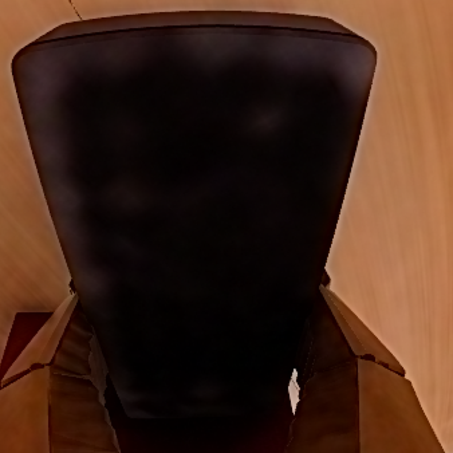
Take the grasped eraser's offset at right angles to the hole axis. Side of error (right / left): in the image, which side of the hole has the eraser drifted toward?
Right

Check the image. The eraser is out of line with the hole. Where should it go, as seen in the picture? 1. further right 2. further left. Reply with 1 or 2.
2

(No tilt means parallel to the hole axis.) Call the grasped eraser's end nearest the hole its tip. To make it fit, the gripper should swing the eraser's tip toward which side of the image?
Left
